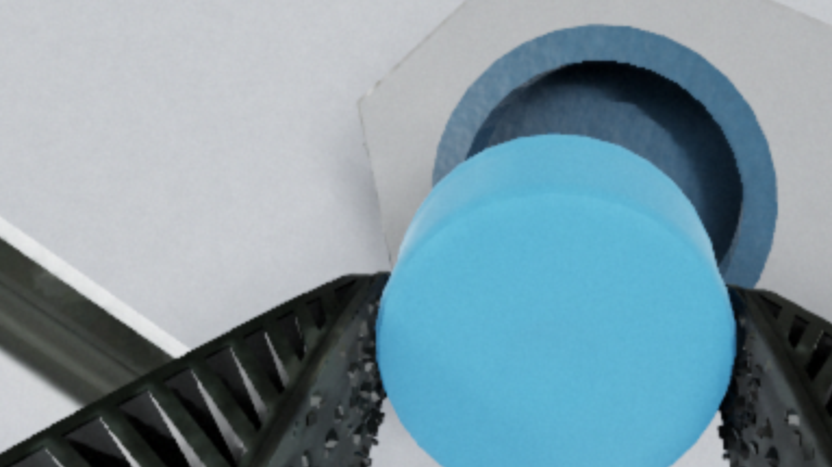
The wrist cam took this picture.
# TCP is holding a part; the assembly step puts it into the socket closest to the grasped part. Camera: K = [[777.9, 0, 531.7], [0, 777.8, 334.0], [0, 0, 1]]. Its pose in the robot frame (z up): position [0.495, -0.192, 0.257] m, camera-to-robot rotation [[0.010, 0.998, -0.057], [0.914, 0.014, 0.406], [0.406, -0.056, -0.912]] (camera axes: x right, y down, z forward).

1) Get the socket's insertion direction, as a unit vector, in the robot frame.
[-0.40, 0.58, -0.71]
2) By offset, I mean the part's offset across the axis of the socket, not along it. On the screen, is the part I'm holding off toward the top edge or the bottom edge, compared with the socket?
bottom
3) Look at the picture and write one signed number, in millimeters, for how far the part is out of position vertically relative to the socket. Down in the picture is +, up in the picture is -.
+3.1 mm
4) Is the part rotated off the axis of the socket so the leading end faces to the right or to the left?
left
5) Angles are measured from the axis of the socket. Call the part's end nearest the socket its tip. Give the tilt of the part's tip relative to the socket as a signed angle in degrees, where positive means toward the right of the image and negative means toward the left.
-12°
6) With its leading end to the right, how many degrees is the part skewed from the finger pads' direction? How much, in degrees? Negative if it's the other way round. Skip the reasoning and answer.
0
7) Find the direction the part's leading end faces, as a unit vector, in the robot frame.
[-0.51, 0.39, -0.77]
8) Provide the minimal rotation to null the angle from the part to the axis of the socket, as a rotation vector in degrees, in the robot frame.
[10, -3, -8]
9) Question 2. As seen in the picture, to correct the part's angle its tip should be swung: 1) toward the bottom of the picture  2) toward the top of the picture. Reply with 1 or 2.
1
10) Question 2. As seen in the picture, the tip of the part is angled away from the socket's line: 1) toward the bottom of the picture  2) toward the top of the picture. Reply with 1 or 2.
2
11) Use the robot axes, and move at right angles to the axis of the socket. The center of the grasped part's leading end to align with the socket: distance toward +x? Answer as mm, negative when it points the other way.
-2.8
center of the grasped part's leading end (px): [555, 292]
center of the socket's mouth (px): [595, 211]
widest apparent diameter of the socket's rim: 286 px
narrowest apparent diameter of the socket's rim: 279 px
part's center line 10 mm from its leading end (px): [554, 335]
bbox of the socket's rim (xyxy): [459, 60, 743, 344]
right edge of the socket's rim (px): [742, 219]
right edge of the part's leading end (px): [714, 291]
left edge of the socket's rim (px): [459, 204]
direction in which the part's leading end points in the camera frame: [0.03, -0.46, 0.89]
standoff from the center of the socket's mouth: 26.4 mm
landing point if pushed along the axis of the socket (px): [595, 233]
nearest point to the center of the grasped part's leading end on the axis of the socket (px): [555, 264]
